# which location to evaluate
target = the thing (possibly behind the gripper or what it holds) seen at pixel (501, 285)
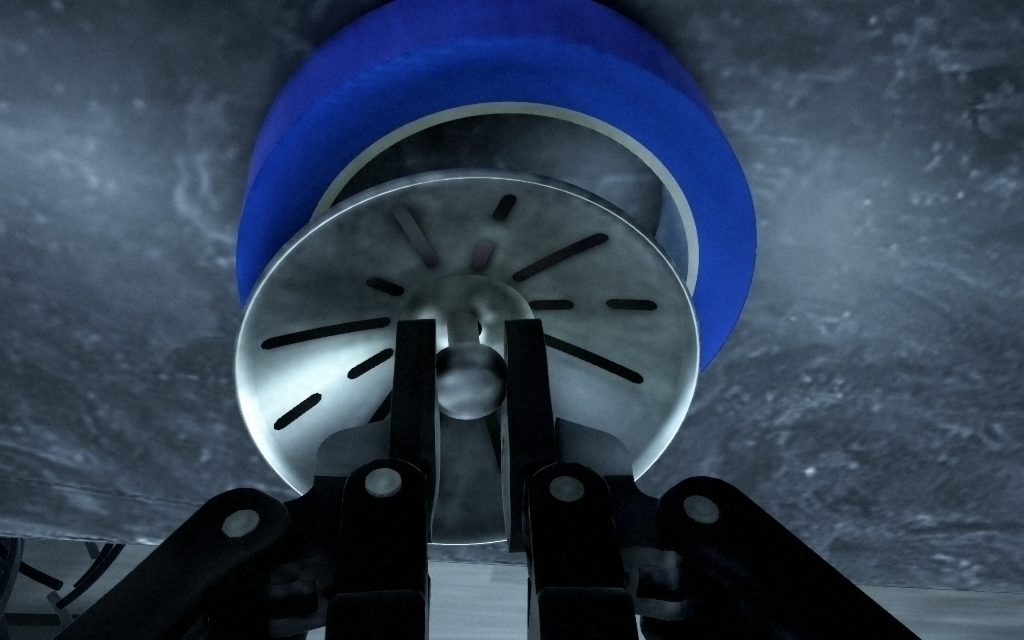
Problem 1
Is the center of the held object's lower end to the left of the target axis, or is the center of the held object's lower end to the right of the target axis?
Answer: left
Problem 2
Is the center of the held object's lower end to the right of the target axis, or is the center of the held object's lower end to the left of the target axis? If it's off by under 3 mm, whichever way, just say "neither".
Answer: left
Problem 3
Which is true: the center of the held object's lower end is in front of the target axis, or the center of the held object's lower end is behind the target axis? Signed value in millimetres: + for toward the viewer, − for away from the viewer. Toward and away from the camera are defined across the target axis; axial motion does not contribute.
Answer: -2.8
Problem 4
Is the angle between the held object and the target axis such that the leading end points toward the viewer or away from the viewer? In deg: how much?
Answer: away, 4°
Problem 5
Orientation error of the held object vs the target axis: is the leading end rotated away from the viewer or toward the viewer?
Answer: away
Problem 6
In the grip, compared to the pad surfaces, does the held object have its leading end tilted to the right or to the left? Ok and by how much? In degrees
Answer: left, 2°
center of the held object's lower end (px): [467, 328]
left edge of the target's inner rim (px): [312, 307]
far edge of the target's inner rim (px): [515, 420]
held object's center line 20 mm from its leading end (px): [473, 391]
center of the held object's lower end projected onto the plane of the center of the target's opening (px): [464, 300]
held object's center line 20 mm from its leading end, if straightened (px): [473, 397]
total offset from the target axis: 8.3 mm
